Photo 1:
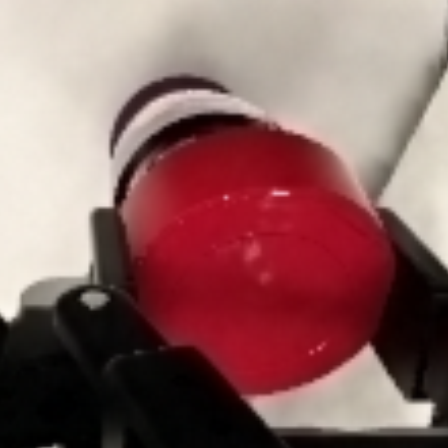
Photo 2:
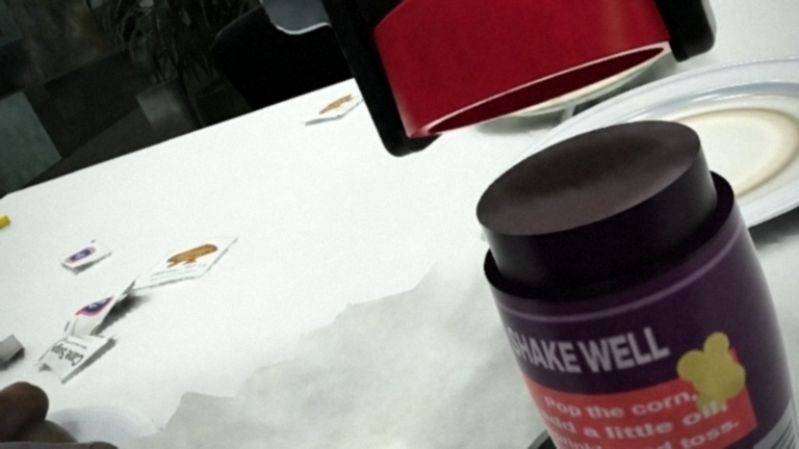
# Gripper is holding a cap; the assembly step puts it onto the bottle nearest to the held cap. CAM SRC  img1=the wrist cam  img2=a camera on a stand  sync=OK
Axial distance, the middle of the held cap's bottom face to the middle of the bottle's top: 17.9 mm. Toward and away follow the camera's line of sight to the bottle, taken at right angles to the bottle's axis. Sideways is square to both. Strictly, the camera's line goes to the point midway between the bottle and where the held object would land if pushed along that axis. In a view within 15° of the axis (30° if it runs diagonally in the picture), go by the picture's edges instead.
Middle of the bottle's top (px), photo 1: (221, 227)
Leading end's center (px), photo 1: (238, 237)
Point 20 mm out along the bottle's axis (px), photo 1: (233, 253)
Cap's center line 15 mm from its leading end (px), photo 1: (253, 285)
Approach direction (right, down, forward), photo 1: [0.03, -0.27, 0.96]
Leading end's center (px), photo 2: (543, 92)
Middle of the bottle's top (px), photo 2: (583, 173)
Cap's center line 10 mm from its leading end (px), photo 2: (524, 38)
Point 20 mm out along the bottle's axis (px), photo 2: (547, 74)
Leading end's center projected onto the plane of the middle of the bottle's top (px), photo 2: (576, 181)
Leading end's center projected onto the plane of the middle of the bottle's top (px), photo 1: (226, 215)

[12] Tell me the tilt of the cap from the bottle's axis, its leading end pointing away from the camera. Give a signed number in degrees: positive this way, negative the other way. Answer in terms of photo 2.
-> -21.3

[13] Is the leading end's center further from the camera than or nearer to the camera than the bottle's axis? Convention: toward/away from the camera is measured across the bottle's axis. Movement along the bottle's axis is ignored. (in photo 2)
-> Nearer

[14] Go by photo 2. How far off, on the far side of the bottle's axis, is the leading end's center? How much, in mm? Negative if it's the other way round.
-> -2
